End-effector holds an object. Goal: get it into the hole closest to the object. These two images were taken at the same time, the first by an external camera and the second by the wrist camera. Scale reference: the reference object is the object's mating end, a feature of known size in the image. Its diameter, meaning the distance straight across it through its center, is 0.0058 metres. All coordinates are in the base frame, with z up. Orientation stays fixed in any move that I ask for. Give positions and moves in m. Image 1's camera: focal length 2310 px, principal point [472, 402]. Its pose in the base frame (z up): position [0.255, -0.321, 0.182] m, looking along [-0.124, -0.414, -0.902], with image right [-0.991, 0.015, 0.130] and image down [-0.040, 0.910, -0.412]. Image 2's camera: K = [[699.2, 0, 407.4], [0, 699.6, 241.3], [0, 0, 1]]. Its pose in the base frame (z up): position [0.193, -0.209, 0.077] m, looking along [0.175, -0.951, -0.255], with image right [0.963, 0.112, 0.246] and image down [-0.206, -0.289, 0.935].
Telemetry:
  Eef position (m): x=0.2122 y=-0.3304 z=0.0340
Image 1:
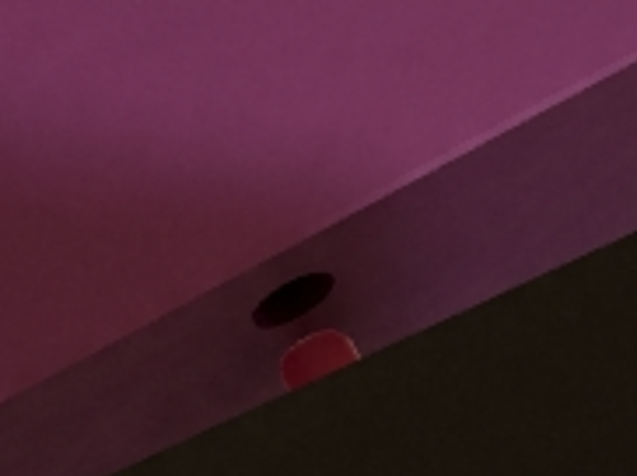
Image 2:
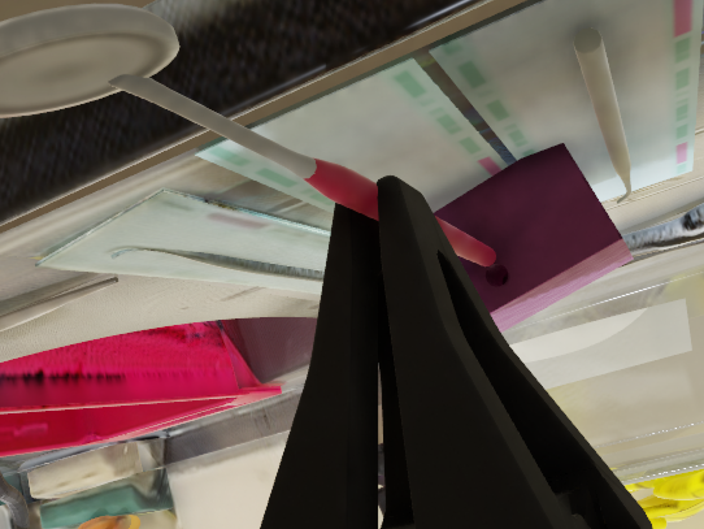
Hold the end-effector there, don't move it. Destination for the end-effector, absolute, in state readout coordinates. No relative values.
x=0.2122 y=-0.3304 z=0.0340
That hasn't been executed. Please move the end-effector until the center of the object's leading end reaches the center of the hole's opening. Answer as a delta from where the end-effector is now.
x=0.0014 y=-0.0010 z=0.0053
